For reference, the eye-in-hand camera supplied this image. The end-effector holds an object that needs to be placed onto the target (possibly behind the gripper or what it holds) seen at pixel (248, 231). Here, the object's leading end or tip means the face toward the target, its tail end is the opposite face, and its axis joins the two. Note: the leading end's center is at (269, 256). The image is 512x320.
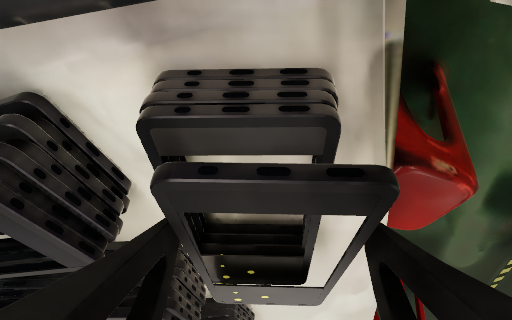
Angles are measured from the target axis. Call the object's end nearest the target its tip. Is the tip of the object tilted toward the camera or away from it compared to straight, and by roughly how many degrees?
Toward the camera, 5°
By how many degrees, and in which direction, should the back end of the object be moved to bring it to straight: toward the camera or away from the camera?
5°, toward the camera
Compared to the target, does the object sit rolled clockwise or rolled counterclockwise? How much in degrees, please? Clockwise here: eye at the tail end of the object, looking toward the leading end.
Clockwise, 1 degree
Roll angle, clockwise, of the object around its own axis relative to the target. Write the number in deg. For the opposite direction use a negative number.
1
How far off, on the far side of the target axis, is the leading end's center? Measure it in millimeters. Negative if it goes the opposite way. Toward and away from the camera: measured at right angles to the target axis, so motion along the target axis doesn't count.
-0.5
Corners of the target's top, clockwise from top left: (127, 116), (346, 114), (306, 286), (205, 283)
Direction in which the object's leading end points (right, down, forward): [0.03, -0.80, 0.60]
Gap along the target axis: 13.9 mm
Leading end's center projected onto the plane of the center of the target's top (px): (269, 232)
